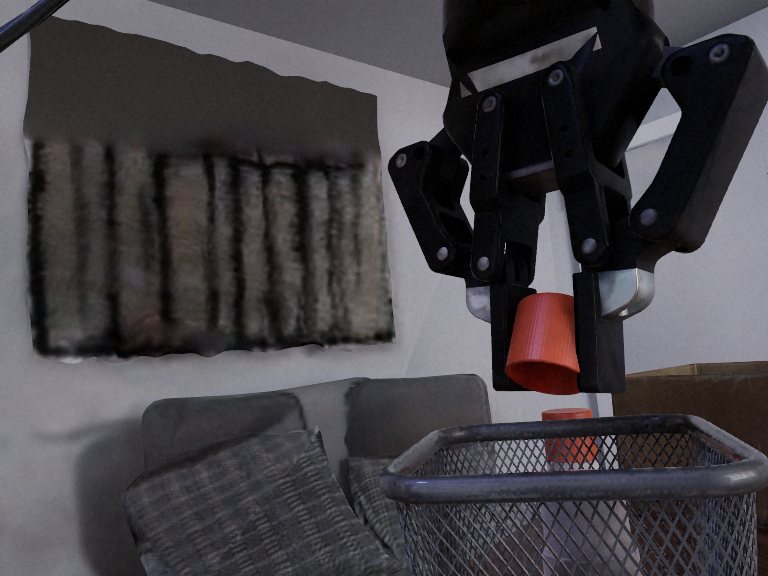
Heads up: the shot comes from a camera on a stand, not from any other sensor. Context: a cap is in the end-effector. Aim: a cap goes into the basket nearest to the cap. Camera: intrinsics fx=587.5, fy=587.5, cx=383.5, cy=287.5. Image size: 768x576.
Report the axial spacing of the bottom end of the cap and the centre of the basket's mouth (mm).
20.2 mm
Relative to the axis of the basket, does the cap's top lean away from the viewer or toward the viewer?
Away
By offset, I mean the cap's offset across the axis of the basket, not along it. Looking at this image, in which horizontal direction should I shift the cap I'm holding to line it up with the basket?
To the right.
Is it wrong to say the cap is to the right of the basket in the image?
Yes
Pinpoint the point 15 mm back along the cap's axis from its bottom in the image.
(552, 337)
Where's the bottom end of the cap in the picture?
(546, 378)
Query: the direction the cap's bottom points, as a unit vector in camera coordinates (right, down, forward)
[-0.27, 0.84, -0.47]
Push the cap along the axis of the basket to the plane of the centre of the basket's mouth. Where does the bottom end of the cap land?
(553, 441)
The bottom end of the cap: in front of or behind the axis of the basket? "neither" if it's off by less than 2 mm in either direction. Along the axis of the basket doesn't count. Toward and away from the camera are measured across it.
neither
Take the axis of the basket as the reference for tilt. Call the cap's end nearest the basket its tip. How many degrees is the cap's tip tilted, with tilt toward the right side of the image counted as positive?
-13°
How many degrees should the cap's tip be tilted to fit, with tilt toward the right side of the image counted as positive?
13°
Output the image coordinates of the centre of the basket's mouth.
(555, 442)
